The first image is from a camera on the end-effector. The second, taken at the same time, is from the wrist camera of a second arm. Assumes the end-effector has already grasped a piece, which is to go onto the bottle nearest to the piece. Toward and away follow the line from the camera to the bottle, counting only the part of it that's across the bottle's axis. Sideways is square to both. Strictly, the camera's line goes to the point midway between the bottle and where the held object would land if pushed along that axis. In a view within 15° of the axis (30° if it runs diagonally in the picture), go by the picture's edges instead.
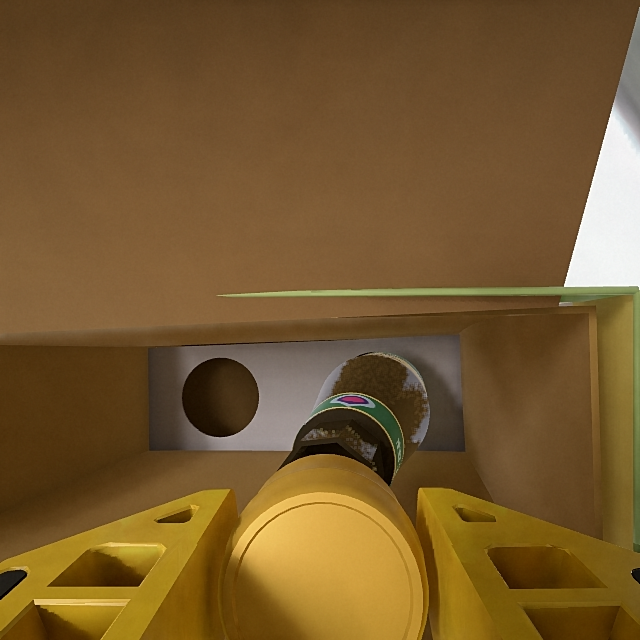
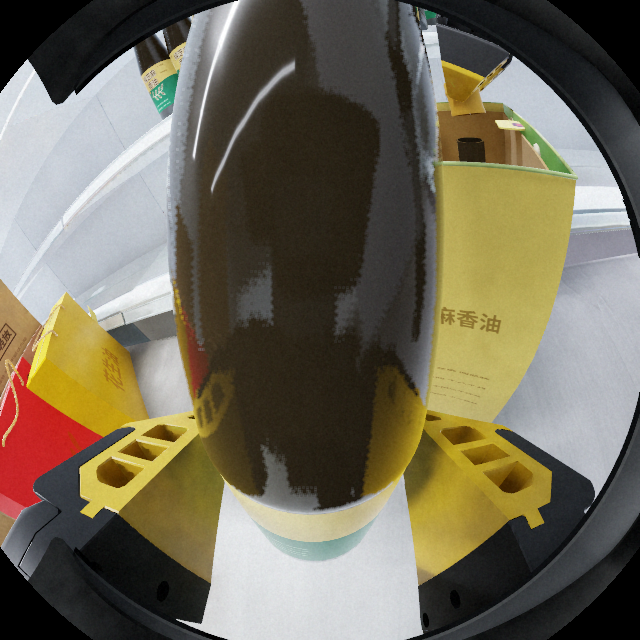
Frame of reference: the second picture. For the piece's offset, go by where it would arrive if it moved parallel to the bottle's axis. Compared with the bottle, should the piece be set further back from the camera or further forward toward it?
Further forward

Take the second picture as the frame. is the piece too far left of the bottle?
no

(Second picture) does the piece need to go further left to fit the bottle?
yes

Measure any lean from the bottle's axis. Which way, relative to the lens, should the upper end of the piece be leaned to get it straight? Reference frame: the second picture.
Toward the lens

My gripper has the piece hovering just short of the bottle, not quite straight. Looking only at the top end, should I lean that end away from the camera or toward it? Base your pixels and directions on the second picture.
Toward the camera.

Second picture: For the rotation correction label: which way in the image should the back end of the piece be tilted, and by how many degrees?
Right, 6°

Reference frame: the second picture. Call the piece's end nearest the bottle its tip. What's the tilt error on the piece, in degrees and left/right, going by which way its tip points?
6° right

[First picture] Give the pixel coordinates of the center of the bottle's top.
(325, 488)

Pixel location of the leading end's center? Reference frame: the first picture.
(325, 534)

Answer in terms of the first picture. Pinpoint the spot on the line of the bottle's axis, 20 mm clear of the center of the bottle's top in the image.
(309, 514)

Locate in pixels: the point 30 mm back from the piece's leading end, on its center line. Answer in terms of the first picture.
(322, 586)

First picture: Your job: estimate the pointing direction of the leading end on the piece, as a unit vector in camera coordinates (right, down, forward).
[0.03, 0.16, 0.99]

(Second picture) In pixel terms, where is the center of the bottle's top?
(469, 139)

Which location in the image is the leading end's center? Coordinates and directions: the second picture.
(468, 114)

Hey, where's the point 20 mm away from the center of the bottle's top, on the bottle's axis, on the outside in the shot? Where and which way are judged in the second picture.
(467, 120)

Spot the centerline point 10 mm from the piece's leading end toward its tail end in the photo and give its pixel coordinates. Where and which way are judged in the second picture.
(466, 104)

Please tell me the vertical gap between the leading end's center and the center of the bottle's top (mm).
25.3 mm

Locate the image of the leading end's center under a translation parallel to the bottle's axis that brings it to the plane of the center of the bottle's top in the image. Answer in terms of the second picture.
(472, 139)

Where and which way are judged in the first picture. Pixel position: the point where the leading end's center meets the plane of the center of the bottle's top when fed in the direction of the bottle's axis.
(343, 497)

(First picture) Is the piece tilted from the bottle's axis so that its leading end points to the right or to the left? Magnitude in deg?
left, 5°

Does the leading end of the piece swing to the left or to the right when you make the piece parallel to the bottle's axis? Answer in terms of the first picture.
right
